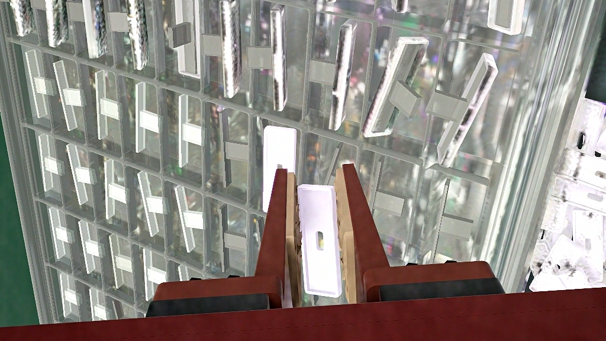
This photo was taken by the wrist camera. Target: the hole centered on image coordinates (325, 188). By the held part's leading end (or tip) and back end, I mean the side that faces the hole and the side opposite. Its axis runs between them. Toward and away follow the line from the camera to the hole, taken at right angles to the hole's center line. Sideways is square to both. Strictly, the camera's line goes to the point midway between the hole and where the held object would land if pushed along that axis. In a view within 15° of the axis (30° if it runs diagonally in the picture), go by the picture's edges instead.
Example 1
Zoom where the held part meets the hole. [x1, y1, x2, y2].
[220, 40, 520, 340]
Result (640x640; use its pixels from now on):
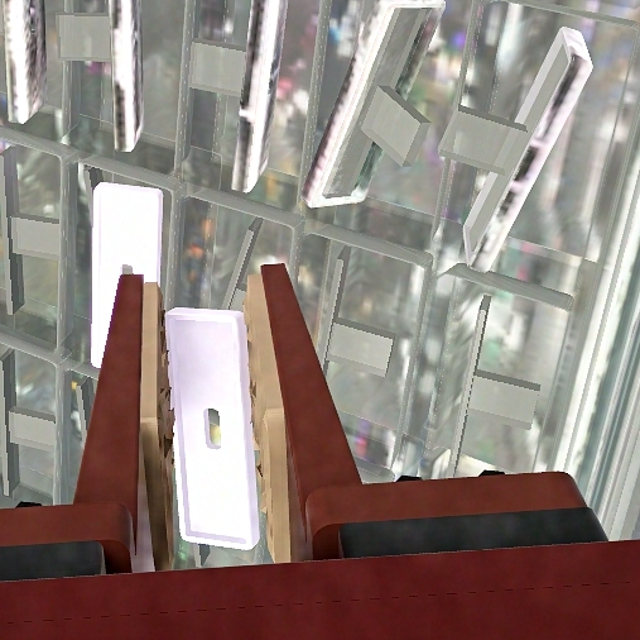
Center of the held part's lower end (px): (216, 425)
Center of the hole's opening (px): (225, 317)
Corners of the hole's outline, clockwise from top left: (180, 194), (293, 228), (268, 435), (165, 396)
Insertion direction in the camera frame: [0.50, -0.39, 0.78]
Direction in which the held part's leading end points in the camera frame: [0.44, -0.24, 0.86]
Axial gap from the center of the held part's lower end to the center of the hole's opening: 32.9 mm
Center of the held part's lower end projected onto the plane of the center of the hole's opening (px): (309, 332)
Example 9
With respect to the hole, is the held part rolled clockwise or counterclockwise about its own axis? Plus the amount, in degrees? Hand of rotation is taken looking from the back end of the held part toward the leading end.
Counterclockwise, 14 degrees
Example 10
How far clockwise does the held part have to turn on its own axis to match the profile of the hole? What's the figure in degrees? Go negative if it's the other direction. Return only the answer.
14
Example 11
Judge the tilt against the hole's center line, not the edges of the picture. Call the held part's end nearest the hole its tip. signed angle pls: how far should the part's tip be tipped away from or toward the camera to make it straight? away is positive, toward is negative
-10°
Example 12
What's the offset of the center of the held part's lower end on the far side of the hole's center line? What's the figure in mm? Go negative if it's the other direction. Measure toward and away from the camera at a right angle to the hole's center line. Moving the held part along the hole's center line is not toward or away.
-11.1
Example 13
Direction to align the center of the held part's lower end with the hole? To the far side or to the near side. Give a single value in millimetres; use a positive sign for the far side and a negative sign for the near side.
11.1
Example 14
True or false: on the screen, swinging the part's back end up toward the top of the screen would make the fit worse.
True
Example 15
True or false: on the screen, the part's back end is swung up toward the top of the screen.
True
